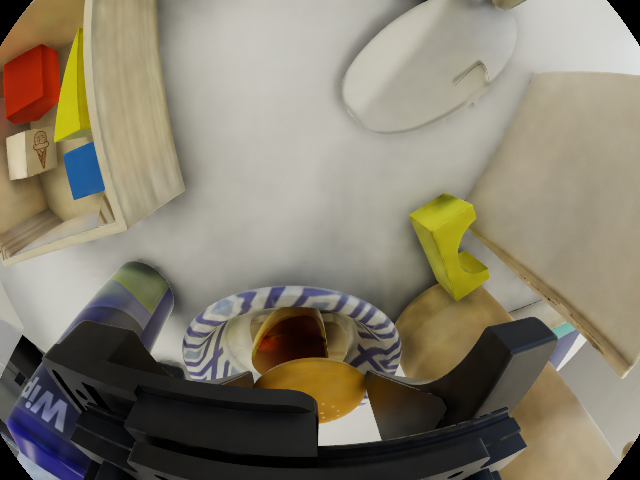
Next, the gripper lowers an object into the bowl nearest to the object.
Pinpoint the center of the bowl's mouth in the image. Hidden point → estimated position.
(292, 379)
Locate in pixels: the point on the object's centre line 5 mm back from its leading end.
(309, 393)
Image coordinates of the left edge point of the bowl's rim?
(199, 376)
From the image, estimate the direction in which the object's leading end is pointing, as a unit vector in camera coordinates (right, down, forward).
[-0.11, -0.43, 0.90]
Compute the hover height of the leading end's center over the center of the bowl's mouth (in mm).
7.8
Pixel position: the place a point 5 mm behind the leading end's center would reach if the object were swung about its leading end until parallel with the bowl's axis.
(309, 393)
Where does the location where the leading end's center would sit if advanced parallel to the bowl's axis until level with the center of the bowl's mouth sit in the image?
(307, 378)
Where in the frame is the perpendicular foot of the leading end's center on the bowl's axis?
(293, 388)
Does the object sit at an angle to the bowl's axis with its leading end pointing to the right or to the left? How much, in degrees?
1° left
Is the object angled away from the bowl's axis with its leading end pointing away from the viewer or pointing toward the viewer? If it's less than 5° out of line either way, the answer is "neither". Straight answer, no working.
neither
